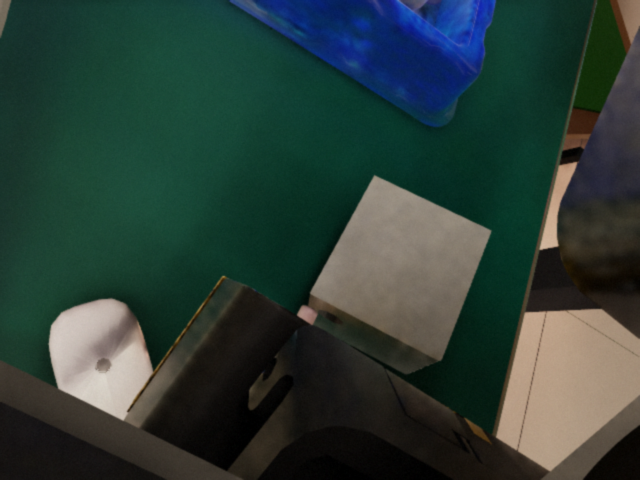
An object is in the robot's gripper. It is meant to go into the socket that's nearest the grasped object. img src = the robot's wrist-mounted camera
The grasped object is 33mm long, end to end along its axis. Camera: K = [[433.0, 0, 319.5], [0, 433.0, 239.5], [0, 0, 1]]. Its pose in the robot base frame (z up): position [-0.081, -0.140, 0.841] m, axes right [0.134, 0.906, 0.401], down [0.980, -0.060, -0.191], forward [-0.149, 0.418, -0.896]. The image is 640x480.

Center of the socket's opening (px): [330, 317]
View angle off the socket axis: 76 degrees
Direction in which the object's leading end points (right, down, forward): [0.43, -0.80, 0.42]
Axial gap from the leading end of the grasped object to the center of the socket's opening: 1.6 mm
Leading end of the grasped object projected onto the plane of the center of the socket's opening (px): [312, 304]
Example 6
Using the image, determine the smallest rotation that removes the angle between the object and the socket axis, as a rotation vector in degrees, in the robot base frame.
[2, 2, -1]
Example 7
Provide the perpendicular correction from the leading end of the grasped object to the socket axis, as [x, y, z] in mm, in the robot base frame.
[4.4, 5.5, -1.1]
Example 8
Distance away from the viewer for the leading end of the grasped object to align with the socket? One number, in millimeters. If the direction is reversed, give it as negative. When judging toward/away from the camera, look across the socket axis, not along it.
+3.4
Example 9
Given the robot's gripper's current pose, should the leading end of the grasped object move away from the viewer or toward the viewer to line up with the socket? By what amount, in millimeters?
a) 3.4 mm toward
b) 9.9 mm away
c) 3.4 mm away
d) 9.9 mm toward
c
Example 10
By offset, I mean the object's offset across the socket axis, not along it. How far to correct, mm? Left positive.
-6.3 mm
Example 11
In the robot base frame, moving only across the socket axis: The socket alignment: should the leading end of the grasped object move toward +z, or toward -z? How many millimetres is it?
-z, 1.1 mm
